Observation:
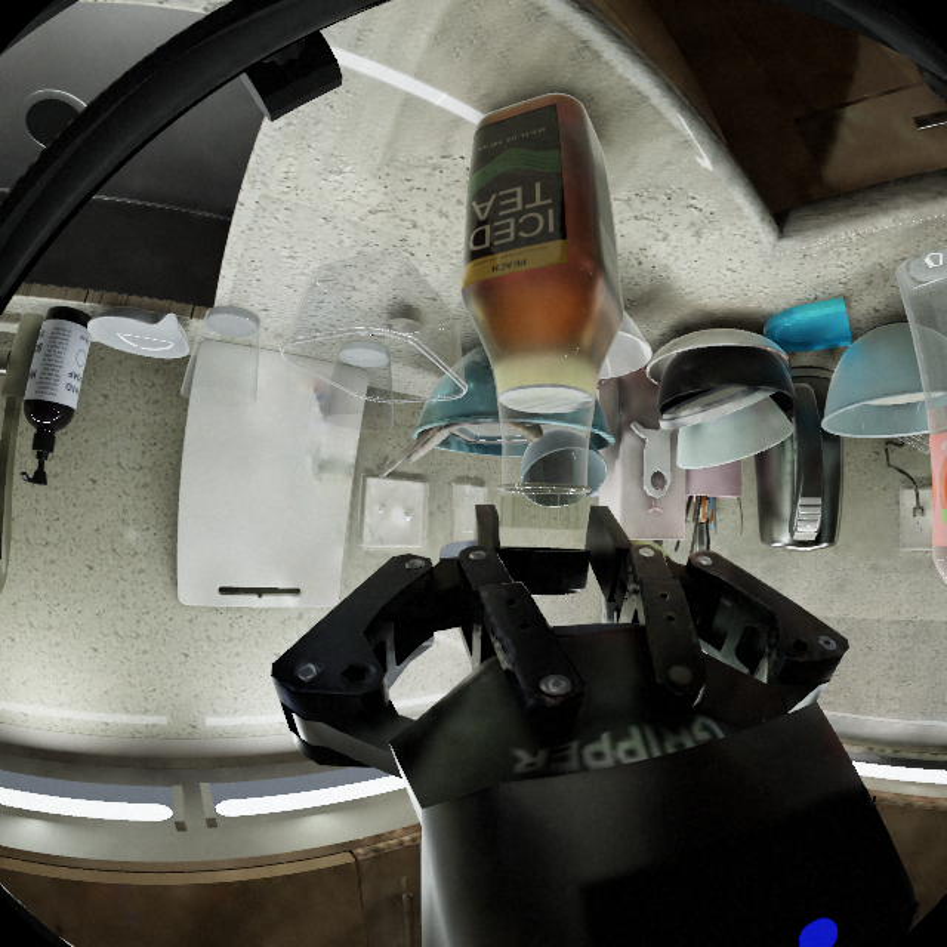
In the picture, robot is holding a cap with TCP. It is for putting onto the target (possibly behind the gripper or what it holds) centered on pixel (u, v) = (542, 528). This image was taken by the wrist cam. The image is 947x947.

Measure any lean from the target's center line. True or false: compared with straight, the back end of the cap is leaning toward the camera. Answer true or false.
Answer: true
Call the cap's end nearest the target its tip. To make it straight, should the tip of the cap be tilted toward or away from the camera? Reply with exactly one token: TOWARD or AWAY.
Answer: TOWARD
